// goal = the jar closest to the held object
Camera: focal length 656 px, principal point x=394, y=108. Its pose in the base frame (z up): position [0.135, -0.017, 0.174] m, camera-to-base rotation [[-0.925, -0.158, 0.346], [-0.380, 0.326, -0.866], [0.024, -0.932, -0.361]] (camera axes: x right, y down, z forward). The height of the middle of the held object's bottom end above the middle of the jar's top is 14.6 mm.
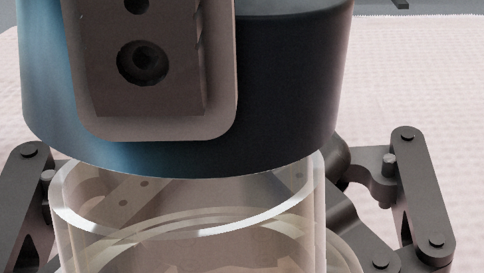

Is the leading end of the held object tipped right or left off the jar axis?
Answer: Left

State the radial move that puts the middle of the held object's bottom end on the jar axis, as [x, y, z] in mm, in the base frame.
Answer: [0.8, 0.0, 0.0]

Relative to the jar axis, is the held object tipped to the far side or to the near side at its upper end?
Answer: Near side

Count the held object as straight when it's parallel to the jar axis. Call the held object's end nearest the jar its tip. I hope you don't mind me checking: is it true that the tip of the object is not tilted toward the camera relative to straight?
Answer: Yes

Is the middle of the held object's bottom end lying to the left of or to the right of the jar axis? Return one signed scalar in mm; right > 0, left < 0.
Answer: +0.6
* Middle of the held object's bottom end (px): x=190, y=104
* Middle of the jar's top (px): x=193, y=168
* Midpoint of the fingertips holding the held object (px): x=188, y=42
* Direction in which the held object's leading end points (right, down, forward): [-0.17, 0.90, 0.39]
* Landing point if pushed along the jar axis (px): x=196, y=169
